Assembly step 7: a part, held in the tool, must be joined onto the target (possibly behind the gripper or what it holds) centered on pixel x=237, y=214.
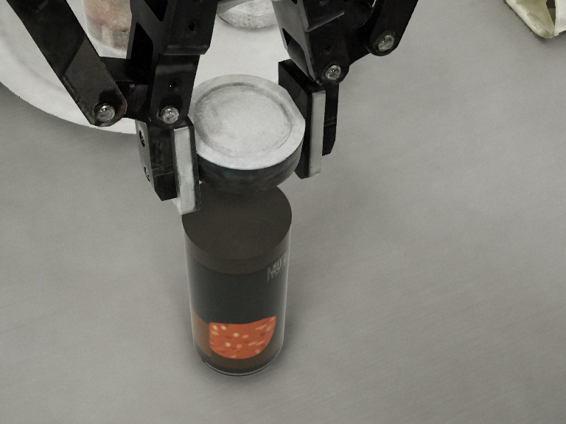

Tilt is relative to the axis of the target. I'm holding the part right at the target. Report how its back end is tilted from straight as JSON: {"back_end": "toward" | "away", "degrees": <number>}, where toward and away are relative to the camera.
{"back_end": "toward", "degrees": 2}

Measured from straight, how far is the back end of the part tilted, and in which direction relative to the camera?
2°, toward the camera

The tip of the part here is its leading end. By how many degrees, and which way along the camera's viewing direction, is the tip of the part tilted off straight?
2° away from the camera

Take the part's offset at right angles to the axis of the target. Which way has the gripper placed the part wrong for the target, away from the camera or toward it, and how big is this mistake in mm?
Toward the camera, 1.1 mm.

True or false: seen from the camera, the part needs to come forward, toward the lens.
False

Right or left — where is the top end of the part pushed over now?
It is pushed over to the right.

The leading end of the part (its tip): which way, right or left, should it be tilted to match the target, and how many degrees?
Right, 4°

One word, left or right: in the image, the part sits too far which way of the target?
right
